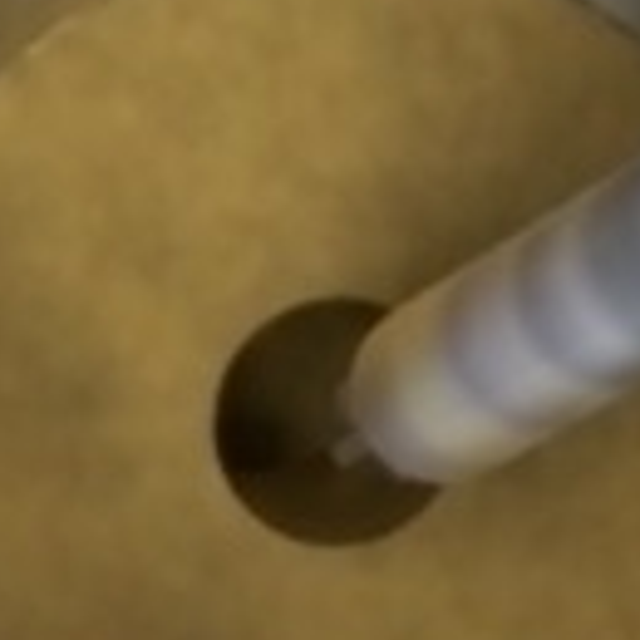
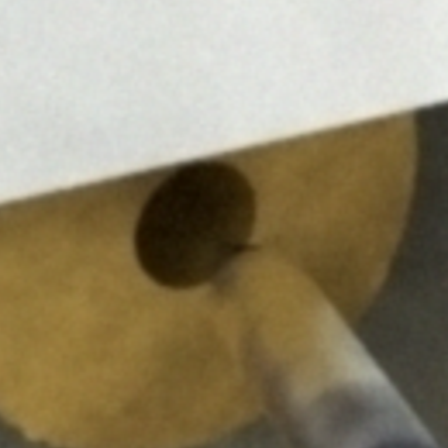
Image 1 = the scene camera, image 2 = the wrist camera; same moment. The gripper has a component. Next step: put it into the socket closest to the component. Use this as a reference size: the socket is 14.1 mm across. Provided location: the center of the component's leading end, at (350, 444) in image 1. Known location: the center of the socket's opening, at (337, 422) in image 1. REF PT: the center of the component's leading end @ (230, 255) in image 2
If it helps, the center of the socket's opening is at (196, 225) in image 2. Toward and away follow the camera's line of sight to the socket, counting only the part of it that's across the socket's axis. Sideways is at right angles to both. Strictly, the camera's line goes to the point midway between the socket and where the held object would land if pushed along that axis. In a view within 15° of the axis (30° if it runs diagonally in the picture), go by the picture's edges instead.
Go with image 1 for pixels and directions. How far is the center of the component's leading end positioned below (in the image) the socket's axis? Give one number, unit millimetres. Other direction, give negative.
0.3
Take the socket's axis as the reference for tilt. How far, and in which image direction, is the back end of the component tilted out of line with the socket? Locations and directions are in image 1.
11° to the right
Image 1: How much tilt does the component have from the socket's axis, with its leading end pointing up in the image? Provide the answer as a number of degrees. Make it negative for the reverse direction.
-20
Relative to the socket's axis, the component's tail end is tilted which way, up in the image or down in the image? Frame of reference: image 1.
up
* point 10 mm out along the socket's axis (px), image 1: (369, 449)
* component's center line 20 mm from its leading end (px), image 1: (478, 369)
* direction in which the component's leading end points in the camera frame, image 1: [-0.34, 0.20, 0.92]
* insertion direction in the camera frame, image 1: [-0.17, -0.14, 0.97]
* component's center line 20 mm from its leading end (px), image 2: (275, 321)
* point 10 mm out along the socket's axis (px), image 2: (248, 270)
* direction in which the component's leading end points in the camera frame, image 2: [-0.31, -0.41, 0.86]
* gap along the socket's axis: 6.1 mm
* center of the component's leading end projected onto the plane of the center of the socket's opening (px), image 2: (199, 228)
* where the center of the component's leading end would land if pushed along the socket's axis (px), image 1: (331, 428)
